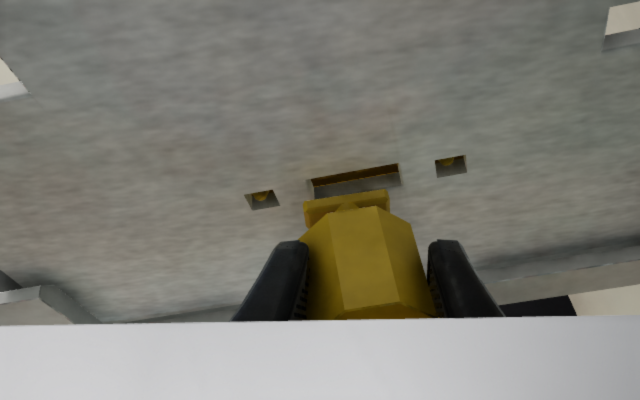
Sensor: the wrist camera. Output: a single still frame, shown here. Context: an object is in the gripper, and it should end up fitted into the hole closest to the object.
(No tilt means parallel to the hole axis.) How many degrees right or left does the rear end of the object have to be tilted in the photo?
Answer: 4.3° left.
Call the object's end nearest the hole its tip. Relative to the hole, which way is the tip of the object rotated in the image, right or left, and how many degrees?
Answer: Left, 4.3 degrees
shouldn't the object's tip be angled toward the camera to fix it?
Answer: yes
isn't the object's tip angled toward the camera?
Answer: no
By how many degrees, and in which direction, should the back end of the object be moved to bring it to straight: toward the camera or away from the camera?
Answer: 8.6°, away from the camera
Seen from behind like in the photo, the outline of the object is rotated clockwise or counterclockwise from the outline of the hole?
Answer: clockwise
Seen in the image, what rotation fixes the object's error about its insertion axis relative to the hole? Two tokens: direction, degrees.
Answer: anticlockwise 8.1
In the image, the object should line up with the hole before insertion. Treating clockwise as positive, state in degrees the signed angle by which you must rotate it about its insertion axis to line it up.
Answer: -8.1°
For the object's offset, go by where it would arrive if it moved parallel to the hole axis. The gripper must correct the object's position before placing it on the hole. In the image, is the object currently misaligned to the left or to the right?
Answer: To the left
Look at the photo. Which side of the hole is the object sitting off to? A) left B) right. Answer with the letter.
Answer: A
